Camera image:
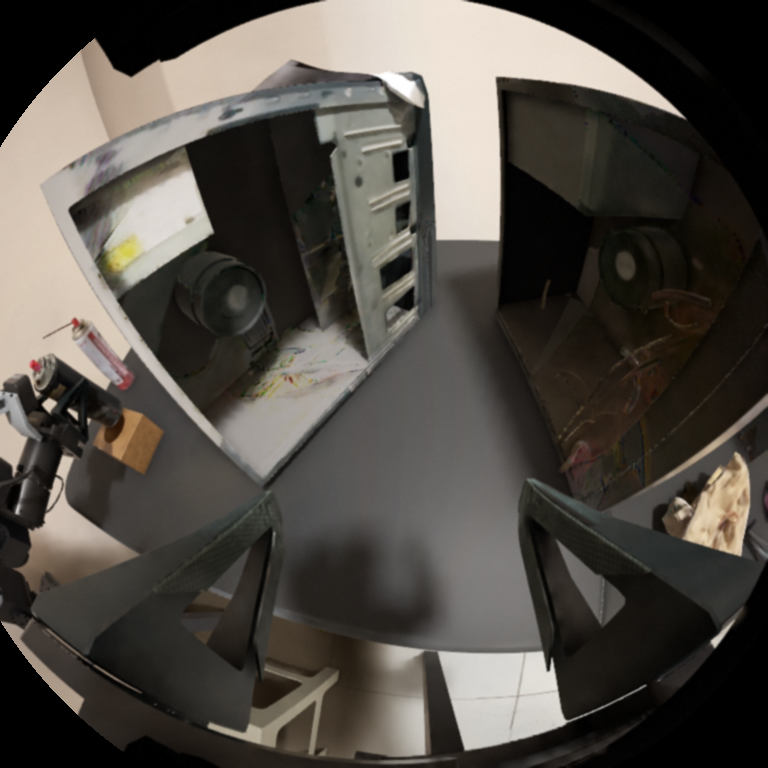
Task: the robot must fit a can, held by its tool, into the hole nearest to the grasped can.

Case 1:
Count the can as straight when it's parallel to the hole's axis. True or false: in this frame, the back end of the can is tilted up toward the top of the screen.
False

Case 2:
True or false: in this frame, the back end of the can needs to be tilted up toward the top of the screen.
True

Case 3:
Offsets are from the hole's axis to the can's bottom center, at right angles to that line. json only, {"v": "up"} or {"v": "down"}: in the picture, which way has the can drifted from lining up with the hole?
{"v": "up"}

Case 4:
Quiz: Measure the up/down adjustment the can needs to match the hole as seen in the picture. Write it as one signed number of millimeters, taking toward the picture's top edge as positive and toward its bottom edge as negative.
-18.4 mm

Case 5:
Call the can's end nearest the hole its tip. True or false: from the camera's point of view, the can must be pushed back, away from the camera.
False

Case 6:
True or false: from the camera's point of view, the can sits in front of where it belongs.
False

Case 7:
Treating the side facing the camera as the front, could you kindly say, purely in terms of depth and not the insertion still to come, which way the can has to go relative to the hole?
Toward the front

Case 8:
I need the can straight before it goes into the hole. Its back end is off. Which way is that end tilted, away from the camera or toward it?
Toward the camera.

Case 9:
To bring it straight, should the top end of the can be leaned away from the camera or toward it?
Lean it 17 degrees away from the camera.
